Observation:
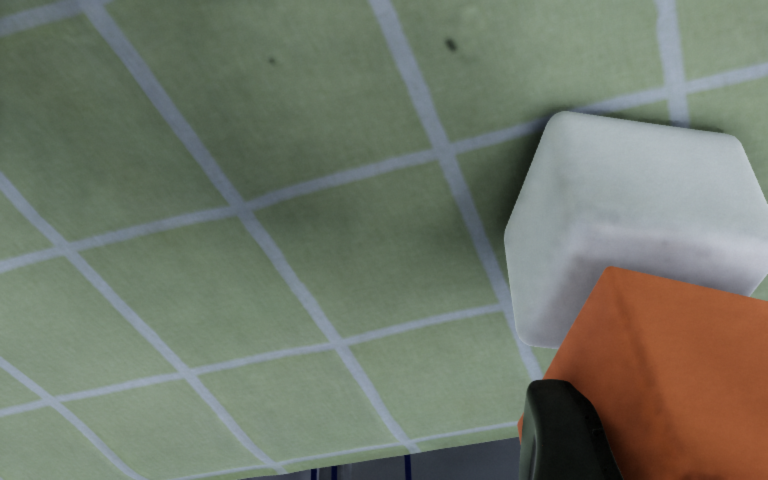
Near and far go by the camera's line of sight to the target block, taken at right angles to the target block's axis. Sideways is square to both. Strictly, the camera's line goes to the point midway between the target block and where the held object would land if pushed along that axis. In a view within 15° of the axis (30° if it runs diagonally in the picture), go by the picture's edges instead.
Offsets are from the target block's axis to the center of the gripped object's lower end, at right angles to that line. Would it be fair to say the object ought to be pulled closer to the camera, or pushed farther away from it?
pulled

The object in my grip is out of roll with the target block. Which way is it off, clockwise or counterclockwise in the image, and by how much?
Clockwise, by 6°.

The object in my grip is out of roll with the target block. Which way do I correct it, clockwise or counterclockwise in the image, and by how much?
Counterclockwise, by 6°.

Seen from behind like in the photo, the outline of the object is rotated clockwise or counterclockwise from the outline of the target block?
clockwise

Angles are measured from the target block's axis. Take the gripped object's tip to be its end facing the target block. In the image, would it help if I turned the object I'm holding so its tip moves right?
Yes

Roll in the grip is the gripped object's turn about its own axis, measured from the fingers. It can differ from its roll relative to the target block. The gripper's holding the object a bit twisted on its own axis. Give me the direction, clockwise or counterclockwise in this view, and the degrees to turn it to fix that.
Counterclockwise, 16°

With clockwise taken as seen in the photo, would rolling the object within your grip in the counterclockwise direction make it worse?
No

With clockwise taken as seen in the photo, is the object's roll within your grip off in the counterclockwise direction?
No

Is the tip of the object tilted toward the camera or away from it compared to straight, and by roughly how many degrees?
Away from the camera, 9°

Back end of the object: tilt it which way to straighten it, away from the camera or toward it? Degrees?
Away from the camera, 9°
